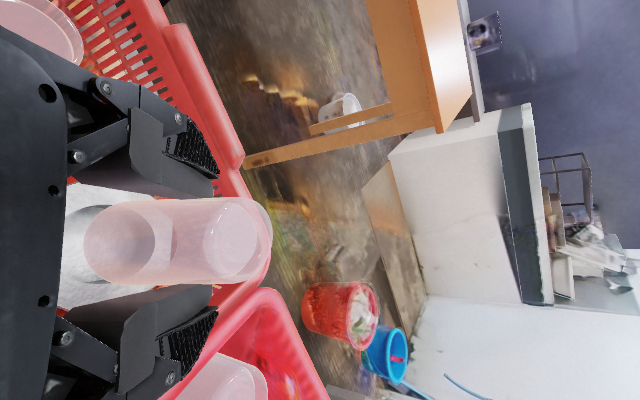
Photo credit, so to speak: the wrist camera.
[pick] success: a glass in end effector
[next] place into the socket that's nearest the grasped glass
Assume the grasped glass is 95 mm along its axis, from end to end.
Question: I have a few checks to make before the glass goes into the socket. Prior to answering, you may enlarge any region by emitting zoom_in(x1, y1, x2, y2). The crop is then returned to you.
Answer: zoom_in(0, 40, 360, 400)
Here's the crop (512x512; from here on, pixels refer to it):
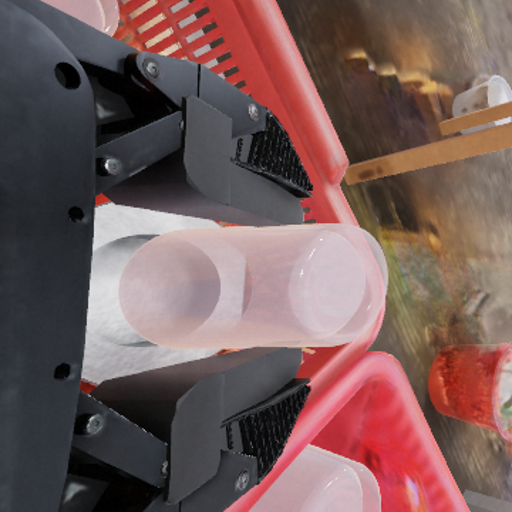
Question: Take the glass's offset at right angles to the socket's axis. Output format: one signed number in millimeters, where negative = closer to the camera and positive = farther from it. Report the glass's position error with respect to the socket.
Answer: 3.3
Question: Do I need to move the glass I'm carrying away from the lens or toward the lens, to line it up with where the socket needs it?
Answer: I need to move it toward the lens.
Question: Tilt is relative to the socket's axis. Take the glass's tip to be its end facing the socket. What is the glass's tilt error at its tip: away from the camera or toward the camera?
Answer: The tip is off by 10° toward the camera.
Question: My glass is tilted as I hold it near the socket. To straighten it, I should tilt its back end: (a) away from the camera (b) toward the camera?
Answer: b
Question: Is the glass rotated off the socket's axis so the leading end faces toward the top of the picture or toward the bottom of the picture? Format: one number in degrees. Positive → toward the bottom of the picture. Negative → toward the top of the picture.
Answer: -1
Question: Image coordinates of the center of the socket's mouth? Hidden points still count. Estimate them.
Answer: (153,289)
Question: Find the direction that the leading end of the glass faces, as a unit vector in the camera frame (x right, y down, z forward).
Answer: [-0.90, 0.07, 0.43]
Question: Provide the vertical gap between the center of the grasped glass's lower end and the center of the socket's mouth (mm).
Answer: 39.2 mm
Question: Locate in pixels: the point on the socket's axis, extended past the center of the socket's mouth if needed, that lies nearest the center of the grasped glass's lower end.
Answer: (187,288)
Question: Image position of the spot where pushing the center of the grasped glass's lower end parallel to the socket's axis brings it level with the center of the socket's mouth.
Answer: (161,288)
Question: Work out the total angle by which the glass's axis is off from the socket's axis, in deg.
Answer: 10°
